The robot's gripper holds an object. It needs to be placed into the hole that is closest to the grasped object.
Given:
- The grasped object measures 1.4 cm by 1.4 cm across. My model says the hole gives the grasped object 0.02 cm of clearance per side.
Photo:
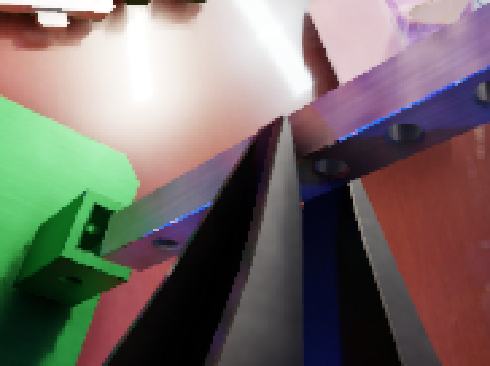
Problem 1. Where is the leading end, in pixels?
(121, 245)
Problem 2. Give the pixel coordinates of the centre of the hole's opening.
(107, 234)
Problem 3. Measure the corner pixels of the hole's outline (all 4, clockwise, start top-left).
(94, 204), (135, 221), (121, 265), (76, 248)
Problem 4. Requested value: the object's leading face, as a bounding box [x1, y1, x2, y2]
[96, 218, 145, 272]
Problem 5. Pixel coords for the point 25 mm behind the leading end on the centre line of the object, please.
(167, 222)
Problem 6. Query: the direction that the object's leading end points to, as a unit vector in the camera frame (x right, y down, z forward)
[-0.71, 0.41, 0.57]
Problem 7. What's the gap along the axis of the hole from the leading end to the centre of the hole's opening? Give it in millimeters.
18 mm
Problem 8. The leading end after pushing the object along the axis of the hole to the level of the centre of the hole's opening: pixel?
(96, 259)
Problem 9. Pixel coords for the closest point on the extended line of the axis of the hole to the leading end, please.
(132, 219)
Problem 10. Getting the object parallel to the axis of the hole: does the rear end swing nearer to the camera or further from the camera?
nearer
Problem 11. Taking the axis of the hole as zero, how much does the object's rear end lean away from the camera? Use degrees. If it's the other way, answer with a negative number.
4
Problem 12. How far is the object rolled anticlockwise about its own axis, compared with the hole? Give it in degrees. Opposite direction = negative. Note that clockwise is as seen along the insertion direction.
4
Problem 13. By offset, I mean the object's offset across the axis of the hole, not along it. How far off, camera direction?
7 mm too close to the camera.
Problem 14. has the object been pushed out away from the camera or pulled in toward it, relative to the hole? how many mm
pulled in toward the camera, 7 mm
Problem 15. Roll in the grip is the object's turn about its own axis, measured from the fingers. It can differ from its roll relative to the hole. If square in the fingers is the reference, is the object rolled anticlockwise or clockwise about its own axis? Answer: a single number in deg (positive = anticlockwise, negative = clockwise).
-1
